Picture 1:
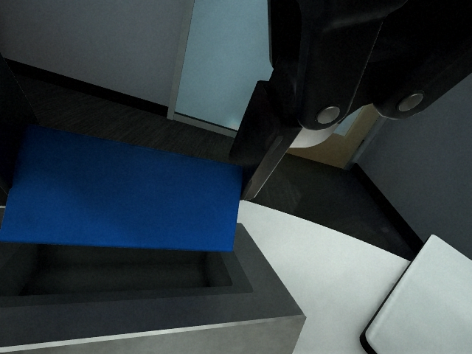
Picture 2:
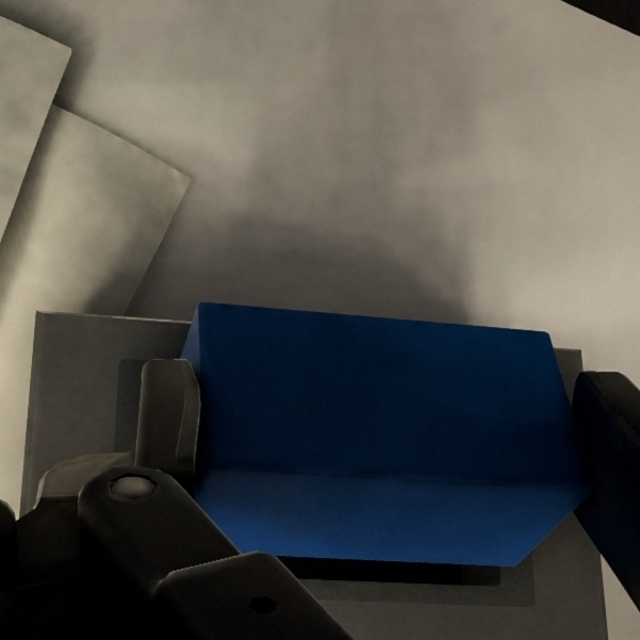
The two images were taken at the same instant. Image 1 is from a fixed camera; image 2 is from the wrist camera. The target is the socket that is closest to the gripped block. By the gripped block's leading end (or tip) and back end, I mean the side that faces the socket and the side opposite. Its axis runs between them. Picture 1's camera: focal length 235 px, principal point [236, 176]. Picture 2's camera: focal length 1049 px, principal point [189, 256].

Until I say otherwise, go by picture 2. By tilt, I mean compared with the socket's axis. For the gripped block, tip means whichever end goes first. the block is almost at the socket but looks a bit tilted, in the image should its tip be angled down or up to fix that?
its tip should be angled up.
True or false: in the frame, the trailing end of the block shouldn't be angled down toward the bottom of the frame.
False
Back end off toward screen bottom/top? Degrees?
Toward screen top, 18°
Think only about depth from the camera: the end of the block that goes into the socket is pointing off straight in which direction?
Toward the camera
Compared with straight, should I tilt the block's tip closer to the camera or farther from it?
Farther from the camera.
